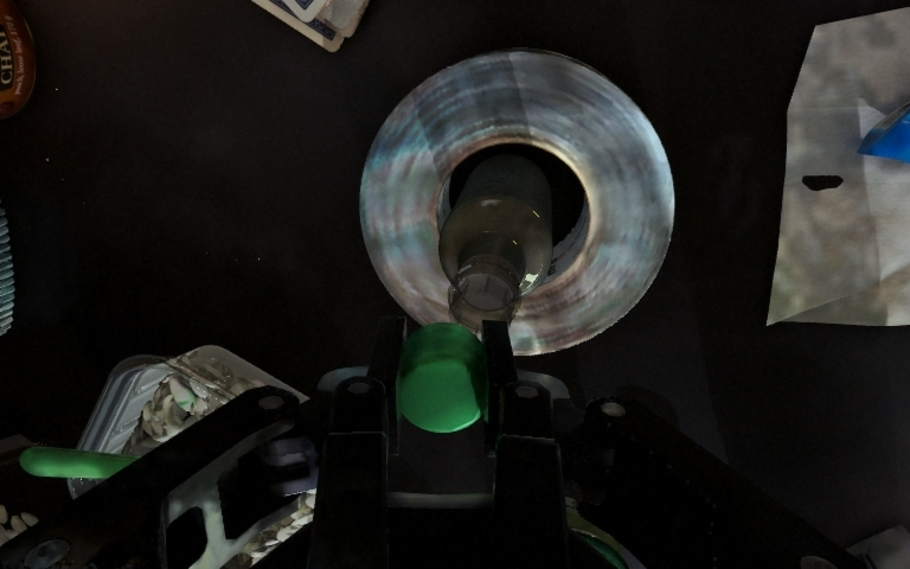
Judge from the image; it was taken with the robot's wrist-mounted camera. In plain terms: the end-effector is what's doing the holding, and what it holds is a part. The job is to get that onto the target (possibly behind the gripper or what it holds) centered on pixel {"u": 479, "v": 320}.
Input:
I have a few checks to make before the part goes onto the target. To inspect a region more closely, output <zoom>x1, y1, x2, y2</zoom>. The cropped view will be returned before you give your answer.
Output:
<zoom>390, 240, 580, 430</zoom>
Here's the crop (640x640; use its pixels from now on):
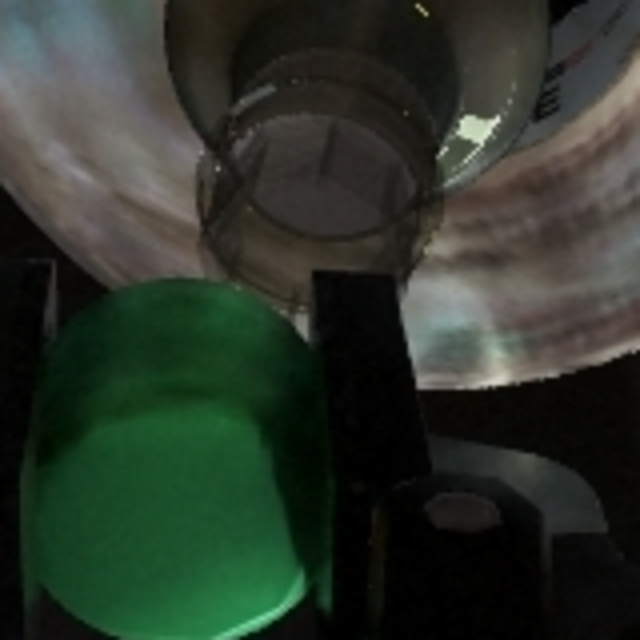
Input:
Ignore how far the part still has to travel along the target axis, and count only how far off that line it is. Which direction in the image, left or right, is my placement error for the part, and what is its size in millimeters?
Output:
Left, 8 mm
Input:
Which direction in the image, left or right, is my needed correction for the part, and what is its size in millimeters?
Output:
Right, 8 mm
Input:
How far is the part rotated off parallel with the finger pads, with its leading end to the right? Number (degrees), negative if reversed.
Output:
-0.3
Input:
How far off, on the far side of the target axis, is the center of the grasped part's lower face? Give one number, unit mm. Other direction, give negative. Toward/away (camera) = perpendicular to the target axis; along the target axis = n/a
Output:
5
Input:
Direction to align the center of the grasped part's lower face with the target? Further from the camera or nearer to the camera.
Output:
Nearer
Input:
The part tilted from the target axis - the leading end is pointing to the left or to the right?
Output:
Left
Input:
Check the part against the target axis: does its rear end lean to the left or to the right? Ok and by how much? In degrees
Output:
8.7° right
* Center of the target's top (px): (301, 270)
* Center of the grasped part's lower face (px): (179, 402)
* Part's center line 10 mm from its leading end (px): (178, 467)
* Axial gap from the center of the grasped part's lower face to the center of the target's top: 22 mm
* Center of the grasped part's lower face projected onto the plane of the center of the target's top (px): (214, 292)
